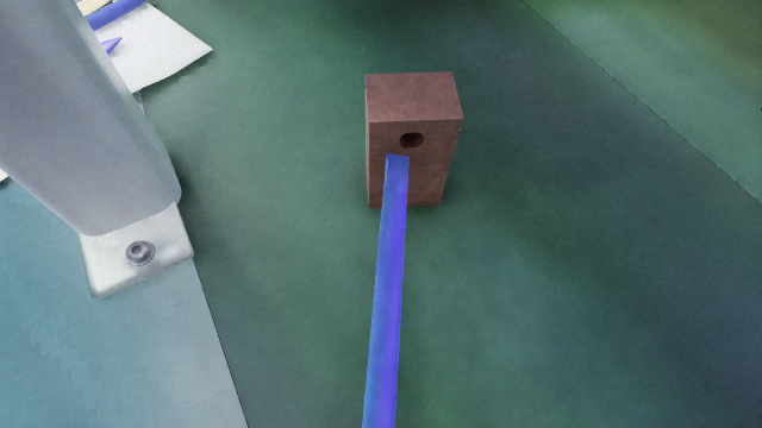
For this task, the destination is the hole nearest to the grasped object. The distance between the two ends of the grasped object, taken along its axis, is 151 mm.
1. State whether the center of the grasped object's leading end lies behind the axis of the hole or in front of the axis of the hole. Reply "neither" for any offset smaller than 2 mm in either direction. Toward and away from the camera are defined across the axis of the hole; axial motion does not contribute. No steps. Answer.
neither

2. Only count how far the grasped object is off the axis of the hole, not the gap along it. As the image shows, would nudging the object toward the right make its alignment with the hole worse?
No

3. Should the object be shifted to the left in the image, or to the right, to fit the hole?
It should be shifted to the right.

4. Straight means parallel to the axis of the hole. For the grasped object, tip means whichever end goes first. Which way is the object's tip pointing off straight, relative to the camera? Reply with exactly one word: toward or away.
away

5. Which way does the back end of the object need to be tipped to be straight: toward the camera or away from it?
The back end needs to be tipped away from the camera.

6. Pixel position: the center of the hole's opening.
[411, 140]

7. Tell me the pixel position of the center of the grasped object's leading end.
[397, 155]

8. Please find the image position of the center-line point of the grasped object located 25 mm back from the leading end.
[393, 213]

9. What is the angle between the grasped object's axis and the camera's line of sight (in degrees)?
50

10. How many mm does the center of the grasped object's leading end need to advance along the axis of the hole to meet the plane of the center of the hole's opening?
7 mm

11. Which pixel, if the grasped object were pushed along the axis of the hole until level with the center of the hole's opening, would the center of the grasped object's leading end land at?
[396, 140]

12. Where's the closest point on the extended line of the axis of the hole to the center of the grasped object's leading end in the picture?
[413, 154]

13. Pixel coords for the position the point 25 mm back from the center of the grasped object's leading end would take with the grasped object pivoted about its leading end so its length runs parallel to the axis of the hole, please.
[404, 213]
